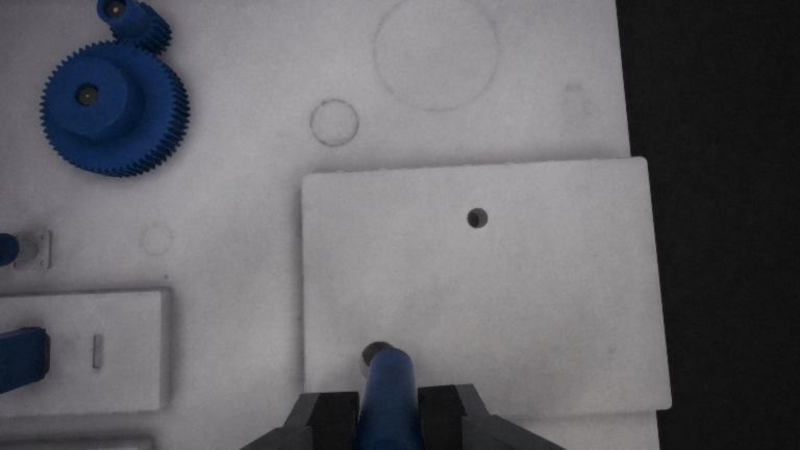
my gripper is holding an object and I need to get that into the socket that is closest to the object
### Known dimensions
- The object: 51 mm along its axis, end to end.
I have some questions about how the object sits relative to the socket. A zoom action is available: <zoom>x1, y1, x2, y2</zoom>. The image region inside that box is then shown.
<zoom>310, 260, 500, 450</zoom>
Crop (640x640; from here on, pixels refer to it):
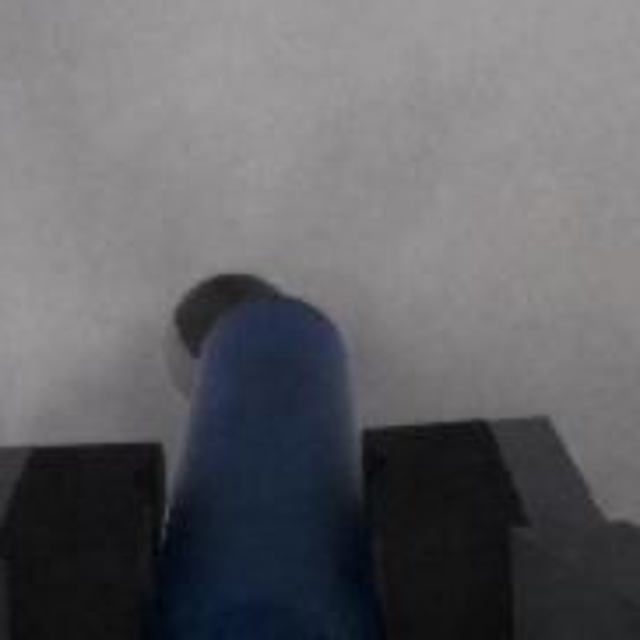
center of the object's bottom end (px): [274, 368]
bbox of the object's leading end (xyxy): [198, 293, 350, 443]
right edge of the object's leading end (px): [349, 378]
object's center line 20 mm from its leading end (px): [270, 466]
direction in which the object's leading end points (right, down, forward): [-0.01, 0.01, 1.00]
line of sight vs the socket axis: 19°
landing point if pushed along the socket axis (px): [278, 313]
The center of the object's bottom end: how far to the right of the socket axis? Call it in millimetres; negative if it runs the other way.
5
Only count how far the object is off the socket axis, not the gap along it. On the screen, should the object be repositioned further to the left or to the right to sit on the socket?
It should be repositioned further to the left.
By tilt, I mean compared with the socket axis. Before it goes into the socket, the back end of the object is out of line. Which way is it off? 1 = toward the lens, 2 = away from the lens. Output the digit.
2
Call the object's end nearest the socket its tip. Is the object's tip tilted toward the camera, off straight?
Yes.
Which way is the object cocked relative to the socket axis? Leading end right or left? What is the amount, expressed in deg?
left, 1°
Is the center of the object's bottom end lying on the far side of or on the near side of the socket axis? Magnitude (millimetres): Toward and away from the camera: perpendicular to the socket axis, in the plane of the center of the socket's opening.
near side, 5 mm
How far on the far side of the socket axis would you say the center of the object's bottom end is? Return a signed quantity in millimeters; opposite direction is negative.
-5
